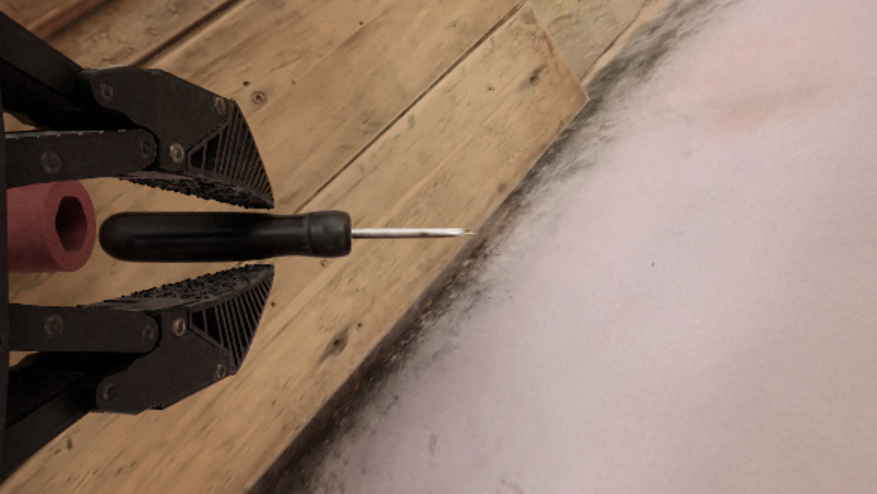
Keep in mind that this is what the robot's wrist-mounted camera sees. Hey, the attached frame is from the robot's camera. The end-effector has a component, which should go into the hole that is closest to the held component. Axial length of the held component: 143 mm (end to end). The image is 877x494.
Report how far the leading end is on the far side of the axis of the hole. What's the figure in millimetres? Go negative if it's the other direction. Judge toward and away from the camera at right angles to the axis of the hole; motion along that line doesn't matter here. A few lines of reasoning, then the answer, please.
Leading end at (101, 236), hole at (72, 224)
Gap along the axis ≈ 13.5 mm
Pushed straight in, it lands at (59, 236)
Its miss has a component of 12.9 px closer to the camera
Scale that way ≈ 1.54 px/mm
Offset = 12.9 / 1.54 = 8.4 mm
=> -8.4
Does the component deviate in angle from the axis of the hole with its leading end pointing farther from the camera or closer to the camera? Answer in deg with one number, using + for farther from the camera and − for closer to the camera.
-1
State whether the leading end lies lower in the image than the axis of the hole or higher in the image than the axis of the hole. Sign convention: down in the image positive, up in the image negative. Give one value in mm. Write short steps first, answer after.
Leading end at (101, 236), hole at (72, 224)
Gap along the axis ≈ 13.5 mm
Pushed straight in, it lands at (59, 236)
Its miss has a component of 12.7 px down in the image
Scale that way ≈ 2.69 px/mm
Offset = 12.7 / 2.69 = 4.7 mm
=> 4.7
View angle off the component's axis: 67°
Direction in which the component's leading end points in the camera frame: [-0.98, 0.01, -0.20]
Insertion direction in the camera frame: [-0.98, 0.02, -0.19]
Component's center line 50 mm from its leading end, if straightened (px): (245, 234)
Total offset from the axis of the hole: 9.6 mm
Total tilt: 1°
